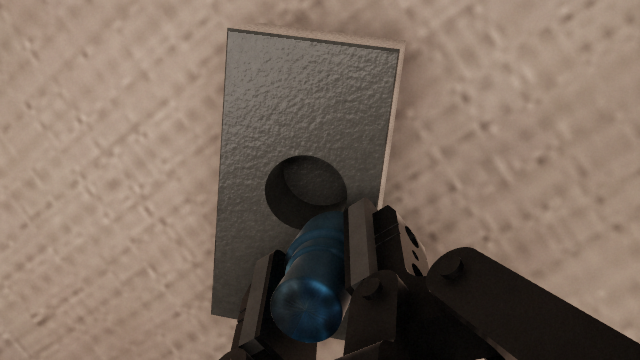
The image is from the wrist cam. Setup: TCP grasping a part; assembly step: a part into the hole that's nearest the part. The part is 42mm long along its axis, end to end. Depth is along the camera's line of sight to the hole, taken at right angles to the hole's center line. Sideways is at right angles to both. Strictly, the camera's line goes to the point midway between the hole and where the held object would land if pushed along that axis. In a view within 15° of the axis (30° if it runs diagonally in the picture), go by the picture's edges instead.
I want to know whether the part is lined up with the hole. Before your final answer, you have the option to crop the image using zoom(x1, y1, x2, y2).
zoom(190, 80, 470, 360)
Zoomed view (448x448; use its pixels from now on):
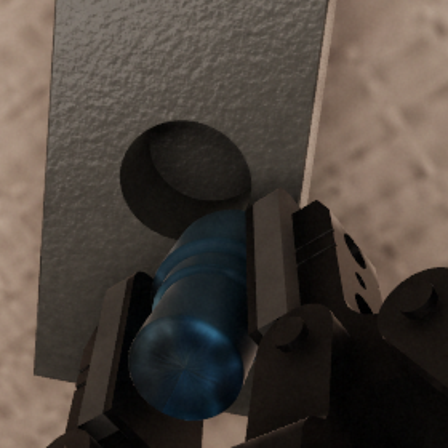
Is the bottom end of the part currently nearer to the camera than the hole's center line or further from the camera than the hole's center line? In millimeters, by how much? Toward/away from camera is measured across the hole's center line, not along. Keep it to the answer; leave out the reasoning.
5.9 mm further
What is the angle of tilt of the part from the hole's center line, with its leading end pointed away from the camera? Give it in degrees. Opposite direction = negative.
1
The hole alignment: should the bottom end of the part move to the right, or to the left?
left
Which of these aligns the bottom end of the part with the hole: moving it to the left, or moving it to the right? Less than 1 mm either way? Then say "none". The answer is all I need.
left
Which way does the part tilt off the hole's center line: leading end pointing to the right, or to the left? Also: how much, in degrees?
1° right
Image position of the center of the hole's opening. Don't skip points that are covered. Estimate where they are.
(184, 181)
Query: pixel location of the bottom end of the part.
(238, 268)
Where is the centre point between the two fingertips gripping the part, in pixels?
(224, 296)
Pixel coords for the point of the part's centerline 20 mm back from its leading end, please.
(218, 311)
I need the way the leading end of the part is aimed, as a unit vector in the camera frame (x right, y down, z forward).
[0.19, -0.26, 0.95]
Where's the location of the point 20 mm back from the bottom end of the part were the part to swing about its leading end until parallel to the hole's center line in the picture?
(220, 314)
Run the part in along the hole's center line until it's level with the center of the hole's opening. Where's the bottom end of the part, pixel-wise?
(247, 246)
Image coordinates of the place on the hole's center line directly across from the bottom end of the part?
(172, 200)
